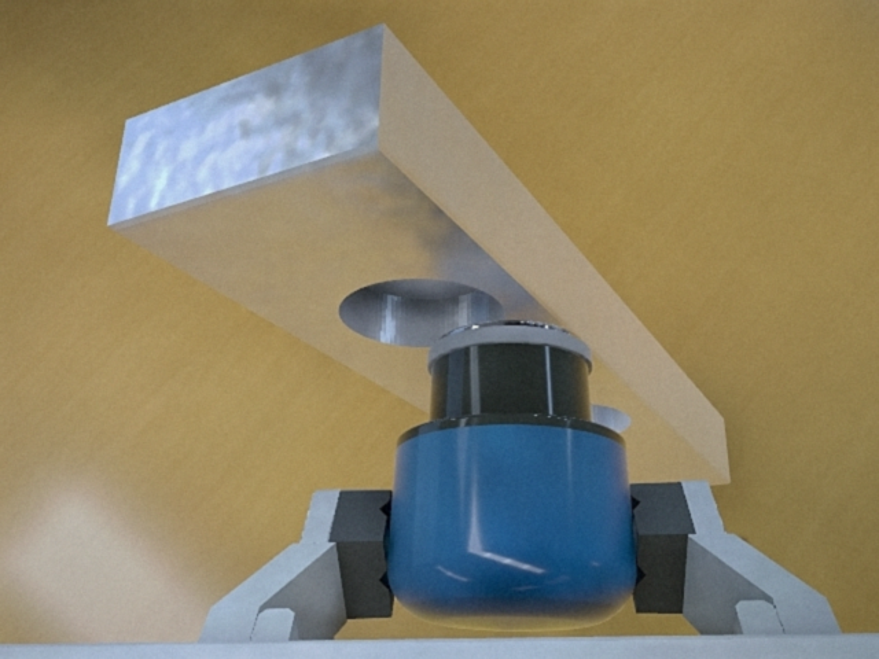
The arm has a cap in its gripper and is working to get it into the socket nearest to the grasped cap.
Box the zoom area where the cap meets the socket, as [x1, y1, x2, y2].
[240, 129, 770, 659]
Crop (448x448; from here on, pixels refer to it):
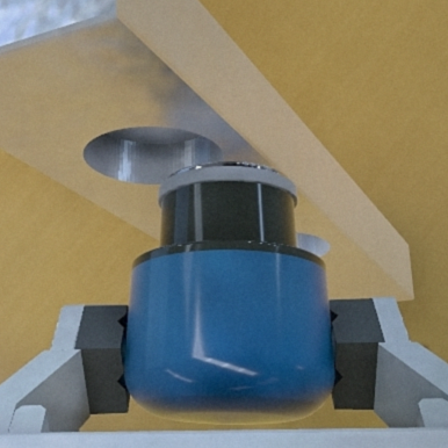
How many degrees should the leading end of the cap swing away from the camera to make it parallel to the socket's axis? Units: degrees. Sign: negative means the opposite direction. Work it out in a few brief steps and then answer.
If it were straight, the cap would be seen about 68° from end-on
It's seen about 69° from end-on
Its back end leans 69 - 68 = 1° away from the camera, so its leading end points toward the camera
Final answer: 1
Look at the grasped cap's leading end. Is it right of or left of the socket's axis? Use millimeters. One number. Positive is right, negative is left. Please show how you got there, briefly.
Leading end at (227, 185), socket at (153, 157)
Gap along the axis ≈ 6.2 mm
Pushed straight in, it lands at (227, 160)
Its miss has a component of 73.5 px right
Scale that way ≈ 4.3 px/mm
Offset = 73.5 / 4.3 = 17.1 mm
Final answer: 17.1
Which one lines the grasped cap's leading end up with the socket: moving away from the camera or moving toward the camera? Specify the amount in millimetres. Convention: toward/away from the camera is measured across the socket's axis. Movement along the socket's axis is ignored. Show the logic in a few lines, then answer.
Leading end at (227, 185), socket at (153, 157)
Gap along the axis ≈ 6.2 mm
Pushed straight in, it lands at (227, 160)
Its miss has a component of 1.9 px away from the camera
Scale that way ≈ 1.76 px/mm
Offset = 1.9 / 1.76 = 1.1 mm
Final answer: toward, 1.1 mm
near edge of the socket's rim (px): (150, 126)
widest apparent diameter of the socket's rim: 140 px
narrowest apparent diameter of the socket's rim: 58 px
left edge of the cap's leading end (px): (163, 184)
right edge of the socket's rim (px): (223, 158)
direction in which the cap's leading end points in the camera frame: [0.02, -0.93, 0.38]
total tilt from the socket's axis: 1°
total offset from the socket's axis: 17.1 mm
